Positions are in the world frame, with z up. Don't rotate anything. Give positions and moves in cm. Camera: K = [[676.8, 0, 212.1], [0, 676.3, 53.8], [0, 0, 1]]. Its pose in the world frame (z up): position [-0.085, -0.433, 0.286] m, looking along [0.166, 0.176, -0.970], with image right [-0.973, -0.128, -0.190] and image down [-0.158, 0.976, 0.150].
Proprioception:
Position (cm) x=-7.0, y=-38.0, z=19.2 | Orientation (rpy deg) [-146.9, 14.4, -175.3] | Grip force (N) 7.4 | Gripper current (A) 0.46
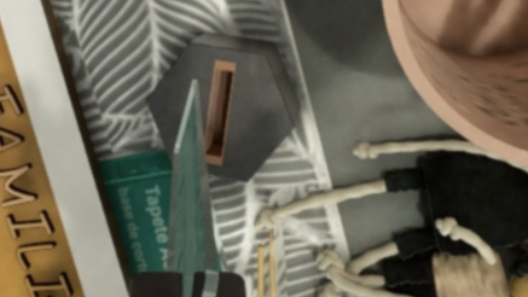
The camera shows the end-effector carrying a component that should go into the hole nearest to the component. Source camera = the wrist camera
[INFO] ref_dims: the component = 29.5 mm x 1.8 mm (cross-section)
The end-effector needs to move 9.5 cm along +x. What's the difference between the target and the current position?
x=9.5, y=0.0, z=0.0
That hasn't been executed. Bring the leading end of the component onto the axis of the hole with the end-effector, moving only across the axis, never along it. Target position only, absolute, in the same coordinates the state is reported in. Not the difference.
x=-8.2, y=-38.2, z=19.2
